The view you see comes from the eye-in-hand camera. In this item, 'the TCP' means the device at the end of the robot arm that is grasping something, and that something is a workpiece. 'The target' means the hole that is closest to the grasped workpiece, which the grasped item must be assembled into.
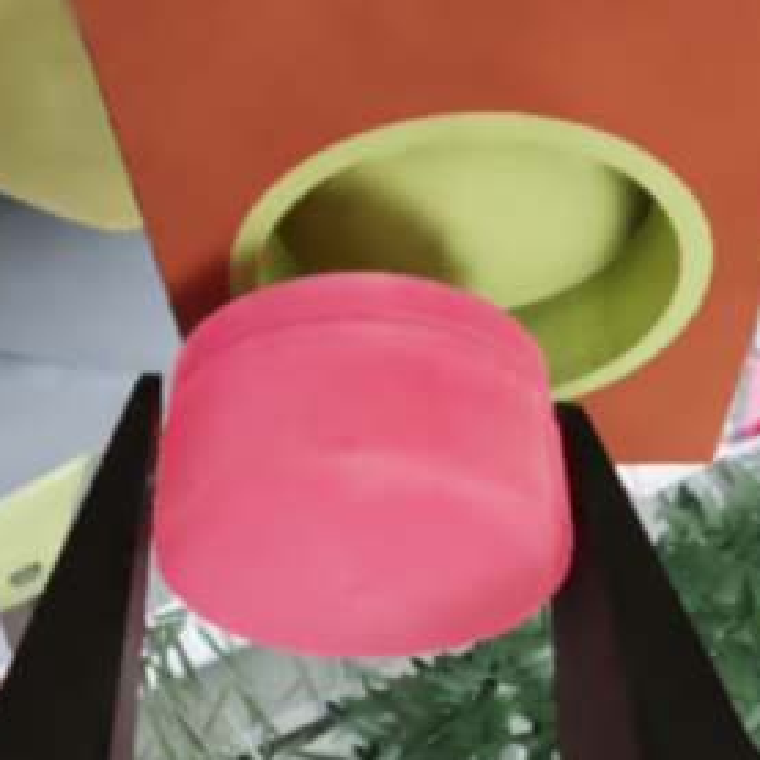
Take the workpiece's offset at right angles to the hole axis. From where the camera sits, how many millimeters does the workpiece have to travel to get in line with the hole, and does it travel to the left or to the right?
9.3 mm, to the right
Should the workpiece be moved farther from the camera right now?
No
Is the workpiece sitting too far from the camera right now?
Yes
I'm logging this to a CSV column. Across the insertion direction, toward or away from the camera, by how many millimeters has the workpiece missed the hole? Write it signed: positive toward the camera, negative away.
-5.1
